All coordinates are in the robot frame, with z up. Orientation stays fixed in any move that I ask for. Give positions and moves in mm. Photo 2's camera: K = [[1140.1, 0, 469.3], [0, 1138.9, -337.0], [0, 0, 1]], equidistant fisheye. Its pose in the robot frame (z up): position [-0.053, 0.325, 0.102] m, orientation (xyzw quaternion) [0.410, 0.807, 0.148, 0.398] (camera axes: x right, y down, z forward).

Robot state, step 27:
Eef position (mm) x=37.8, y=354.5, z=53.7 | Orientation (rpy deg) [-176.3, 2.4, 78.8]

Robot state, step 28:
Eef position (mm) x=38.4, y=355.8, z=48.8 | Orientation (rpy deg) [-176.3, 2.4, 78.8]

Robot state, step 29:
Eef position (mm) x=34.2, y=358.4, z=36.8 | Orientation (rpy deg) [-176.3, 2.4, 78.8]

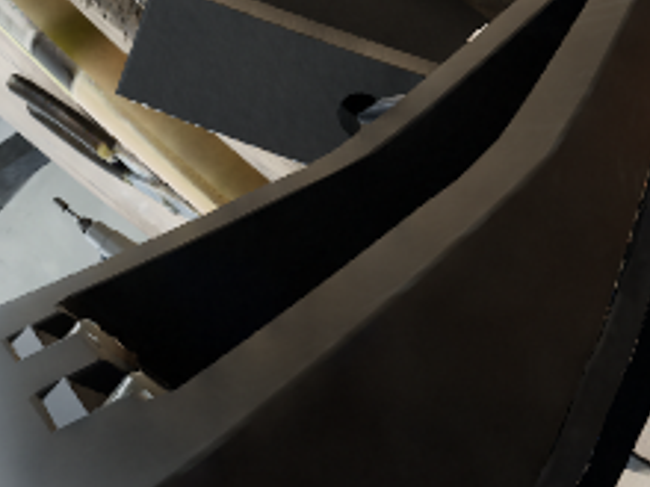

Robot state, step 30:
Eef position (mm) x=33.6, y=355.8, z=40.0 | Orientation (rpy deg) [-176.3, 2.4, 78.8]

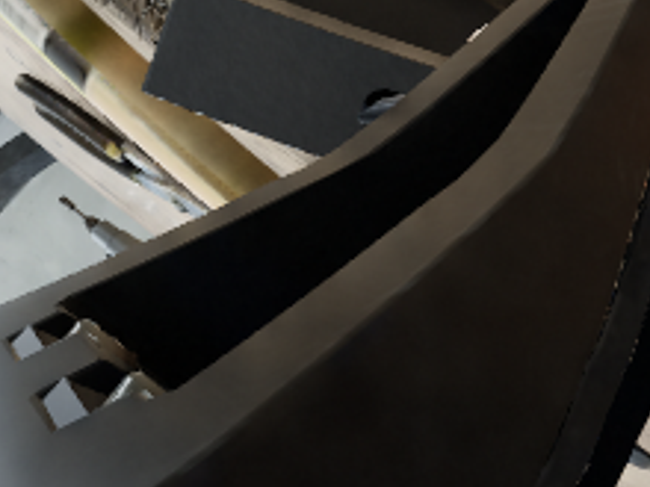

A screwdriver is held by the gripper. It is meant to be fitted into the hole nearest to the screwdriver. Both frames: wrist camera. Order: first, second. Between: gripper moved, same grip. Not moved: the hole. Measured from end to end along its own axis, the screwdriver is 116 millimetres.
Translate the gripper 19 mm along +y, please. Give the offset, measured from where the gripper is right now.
x=0.0, y=19.0, z=0.0

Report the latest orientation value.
[-176.3, 2.4, 78.8]
